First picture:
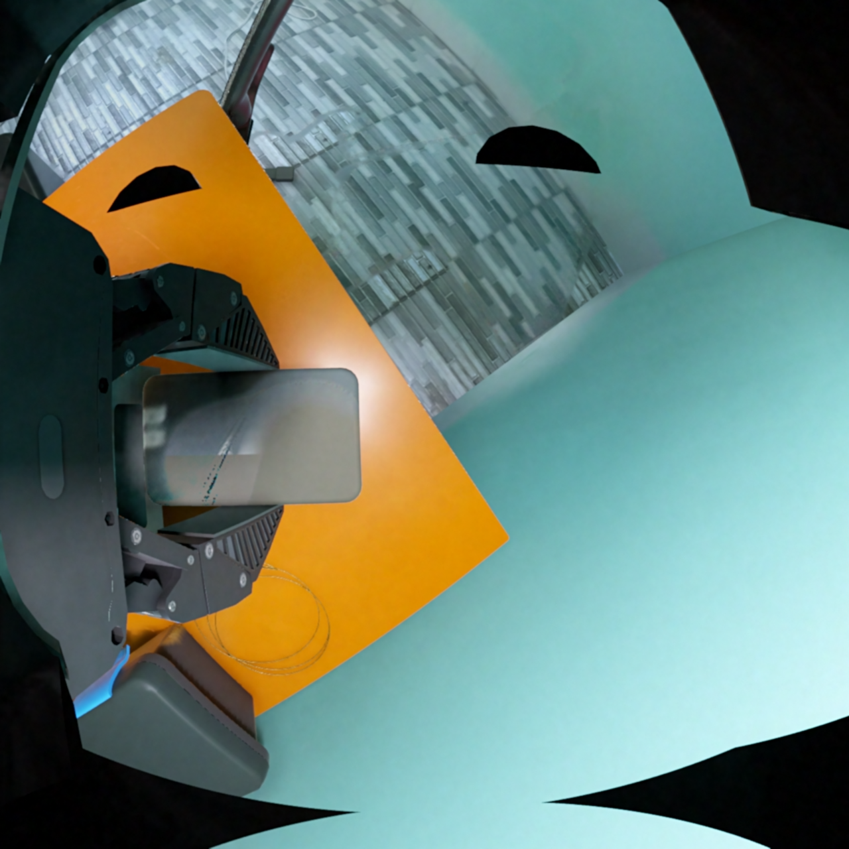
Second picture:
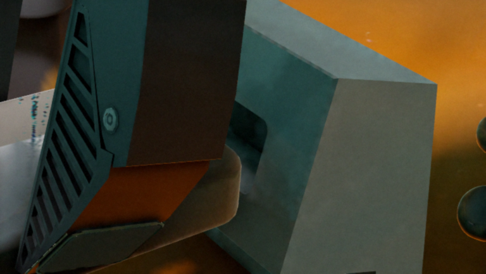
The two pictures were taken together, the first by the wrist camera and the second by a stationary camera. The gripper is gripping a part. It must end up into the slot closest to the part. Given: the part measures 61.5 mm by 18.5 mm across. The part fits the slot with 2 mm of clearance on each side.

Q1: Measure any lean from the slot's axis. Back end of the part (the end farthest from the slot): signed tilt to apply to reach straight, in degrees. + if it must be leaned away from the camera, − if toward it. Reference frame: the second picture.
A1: -3°
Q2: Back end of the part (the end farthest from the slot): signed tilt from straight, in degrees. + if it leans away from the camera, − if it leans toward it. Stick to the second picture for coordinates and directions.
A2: 3°
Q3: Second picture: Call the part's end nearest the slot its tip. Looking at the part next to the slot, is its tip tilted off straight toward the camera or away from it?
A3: Its tip is tilted off toward the camera.
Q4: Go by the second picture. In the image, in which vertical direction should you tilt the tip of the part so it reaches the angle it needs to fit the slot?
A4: Down
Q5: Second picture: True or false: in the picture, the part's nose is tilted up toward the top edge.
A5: True
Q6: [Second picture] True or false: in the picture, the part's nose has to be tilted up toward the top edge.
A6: False
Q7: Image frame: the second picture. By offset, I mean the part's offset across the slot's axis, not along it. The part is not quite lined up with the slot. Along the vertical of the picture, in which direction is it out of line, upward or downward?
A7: Downward
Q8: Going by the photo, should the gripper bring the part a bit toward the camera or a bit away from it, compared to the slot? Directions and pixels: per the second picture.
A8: A bit away from the camera, 13.8 mm.
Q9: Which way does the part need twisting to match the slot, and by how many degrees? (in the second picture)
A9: Counterclockwise, 3°
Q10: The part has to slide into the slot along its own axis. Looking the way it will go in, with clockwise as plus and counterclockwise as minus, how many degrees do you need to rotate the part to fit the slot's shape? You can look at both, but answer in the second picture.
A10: -3°
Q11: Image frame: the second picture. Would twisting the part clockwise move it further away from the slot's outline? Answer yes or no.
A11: Yes
